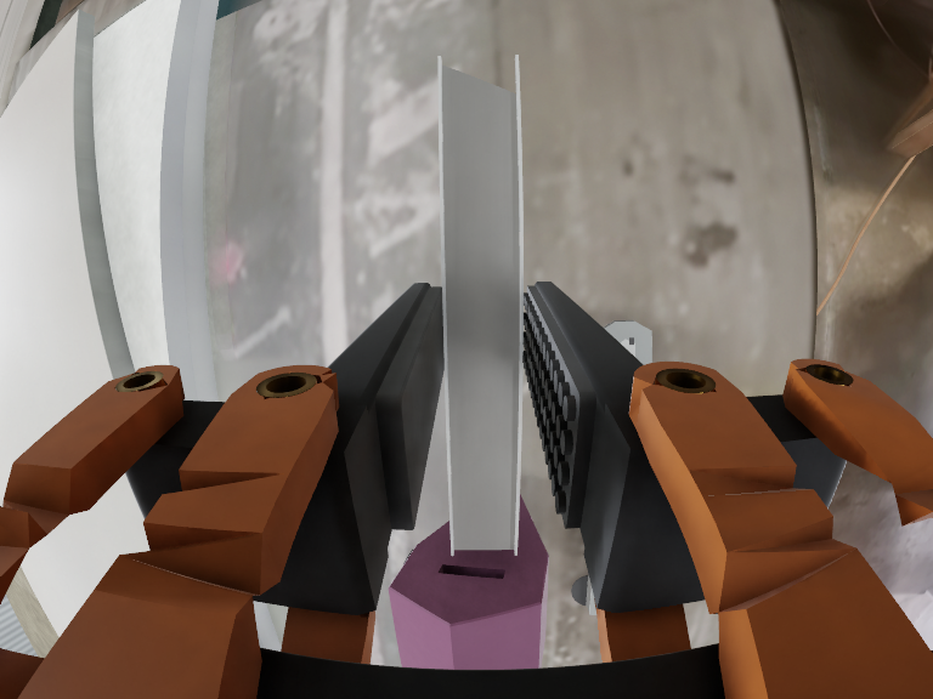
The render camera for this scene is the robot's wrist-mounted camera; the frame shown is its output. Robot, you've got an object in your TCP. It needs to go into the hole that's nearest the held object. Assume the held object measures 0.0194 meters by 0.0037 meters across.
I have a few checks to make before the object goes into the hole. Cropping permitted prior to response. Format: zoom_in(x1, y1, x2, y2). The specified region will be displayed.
zoom_in(340, 320, 650, 630)
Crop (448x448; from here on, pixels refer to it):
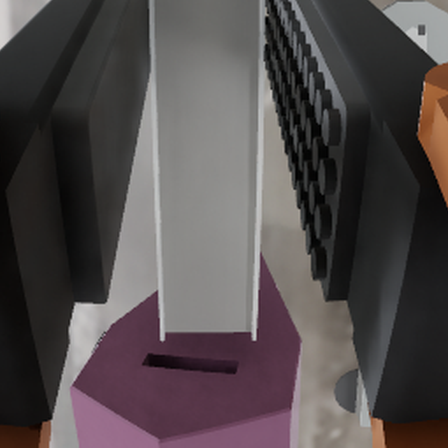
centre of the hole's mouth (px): (190, 363)
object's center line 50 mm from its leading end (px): (207, 108)
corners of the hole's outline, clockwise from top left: (147, 353), (239, 361), (235, 374), (141, 365)
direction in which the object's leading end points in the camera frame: [0.02, 0.97, 0.23]
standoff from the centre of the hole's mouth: 10.1 mm
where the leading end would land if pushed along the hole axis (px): (209, 374)
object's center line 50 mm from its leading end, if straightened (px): (198, 100)
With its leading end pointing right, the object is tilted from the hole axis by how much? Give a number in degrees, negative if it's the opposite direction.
-2
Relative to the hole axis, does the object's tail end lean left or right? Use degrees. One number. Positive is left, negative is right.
-2
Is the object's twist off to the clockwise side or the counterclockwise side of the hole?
counterclockwise
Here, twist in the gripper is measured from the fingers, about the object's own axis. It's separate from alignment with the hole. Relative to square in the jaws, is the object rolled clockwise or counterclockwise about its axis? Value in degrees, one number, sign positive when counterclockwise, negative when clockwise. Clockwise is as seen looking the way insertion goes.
0
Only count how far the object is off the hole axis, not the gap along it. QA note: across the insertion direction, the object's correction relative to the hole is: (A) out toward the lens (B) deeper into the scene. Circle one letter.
B
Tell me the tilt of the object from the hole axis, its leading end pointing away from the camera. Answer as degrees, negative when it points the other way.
6
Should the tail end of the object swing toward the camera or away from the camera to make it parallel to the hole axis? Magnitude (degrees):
away, 6°
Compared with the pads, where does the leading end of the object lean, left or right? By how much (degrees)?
0°
